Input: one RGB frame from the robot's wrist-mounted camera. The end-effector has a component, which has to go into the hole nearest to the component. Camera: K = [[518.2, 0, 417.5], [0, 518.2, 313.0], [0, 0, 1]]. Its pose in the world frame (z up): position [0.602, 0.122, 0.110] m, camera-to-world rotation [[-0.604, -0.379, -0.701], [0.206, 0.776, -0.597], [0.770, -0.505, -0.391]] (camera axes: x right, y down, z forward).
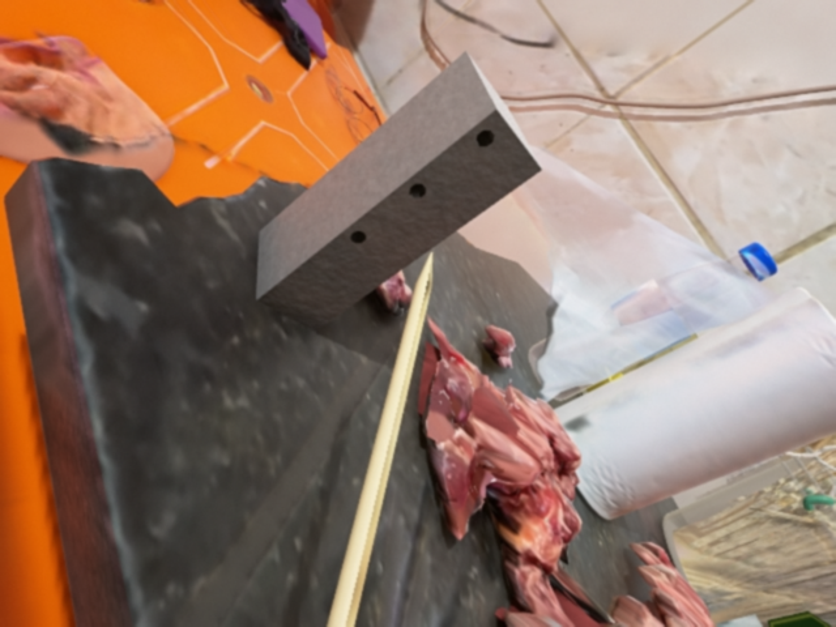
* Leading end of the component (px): (431, 252)
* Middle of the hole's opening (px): (417, 191)
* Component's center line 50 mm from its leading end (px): (401, 378)
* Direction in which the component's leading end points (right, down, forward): [0.17, -0.71, 0.68]
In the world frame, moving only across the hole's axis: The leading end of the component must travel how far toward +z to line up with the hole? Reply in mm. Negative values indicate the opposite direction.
2.0
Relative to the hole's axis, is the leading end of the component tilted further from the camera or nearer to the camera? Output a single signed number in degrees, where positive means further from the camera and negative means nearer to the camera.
8
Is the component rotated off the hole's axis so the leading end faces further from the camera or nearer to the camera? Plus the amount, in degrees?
Further, 8 deg
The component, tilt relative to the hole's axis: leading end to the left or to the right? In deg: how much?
Right, 18 deg
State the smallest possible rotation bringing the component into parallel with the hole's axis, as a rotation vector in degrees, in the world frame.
[13, -1, 15]
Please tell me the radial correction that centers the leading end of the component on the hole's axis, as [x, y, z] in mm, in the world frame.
[2.0, -0.1, 2.0]
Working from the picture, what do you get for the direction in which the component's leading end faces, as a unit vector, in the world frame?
[-0.31, -0.92, 0.22]
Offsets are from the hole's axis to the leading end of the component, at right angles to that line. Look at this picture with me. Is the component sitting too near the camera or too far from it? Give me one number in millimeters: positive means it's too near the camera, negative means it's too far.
-2.7 mm
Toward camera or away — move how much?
2.7 mm toward the camera.
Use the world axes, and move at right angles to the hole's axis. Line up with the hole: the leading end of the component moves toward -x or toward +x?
+x
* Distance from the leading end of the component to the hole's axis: 2.9 mm
